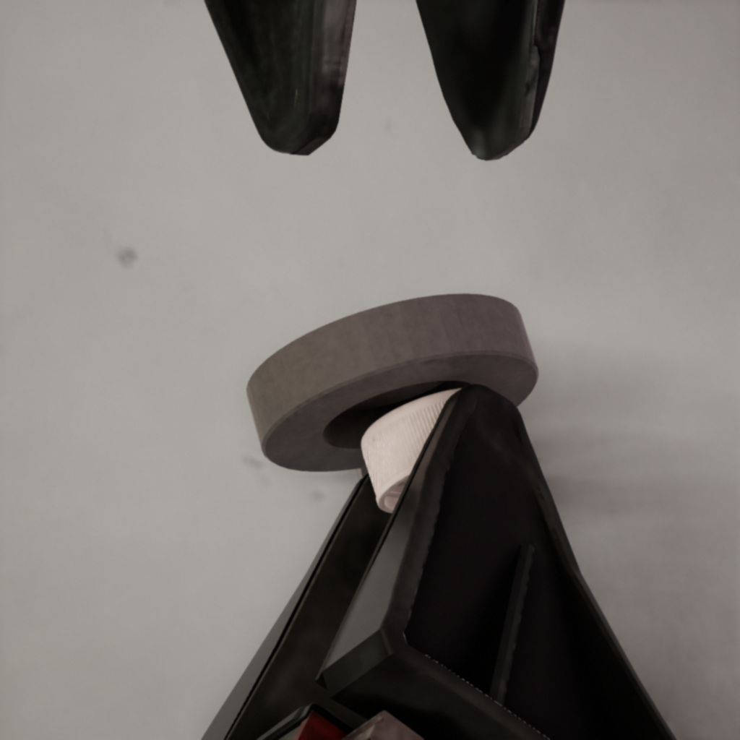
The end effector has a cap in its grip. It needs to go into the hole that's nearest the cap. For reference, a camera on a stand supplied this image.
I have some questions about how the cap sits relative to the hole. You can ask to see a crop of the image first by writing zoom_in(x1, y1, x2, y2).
zoom_in(220, 230, 580, 590)
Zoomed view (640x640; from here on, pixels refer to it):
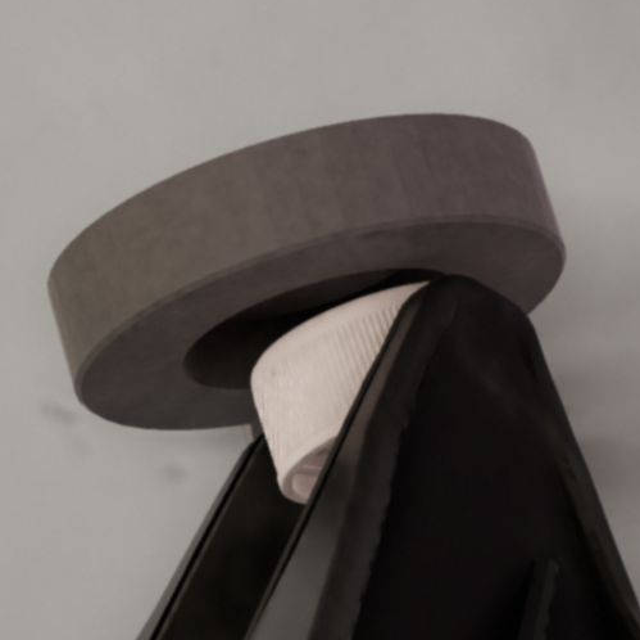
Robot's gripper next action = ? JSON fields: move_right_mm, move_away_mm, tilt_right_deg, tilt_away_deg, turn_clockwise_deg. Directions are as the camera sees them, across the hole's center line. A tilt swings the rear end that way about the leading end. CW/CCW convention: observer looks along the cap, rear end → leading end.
{"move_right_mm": -5.1, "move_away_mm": -0.6, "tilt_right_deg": -2, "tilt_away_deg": 0, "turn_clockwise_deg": 0}
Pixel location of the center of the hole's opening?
[322, 330]
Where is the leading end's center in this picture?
[371, 334]
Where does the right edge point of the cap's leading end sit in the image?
[495, 291]
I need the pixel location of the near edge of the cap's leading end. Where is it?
[359, 292]
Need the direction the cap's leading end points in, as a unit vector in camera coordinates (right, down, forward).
[-0.30, -0.89, 0.34]
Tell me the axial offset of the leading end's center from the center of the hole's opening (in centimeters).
0.19 cm
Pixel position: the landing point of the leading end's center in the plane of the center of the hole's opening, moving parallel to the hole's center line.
[367, 318]
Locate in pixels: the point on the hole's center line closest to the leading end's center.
[327, 345]
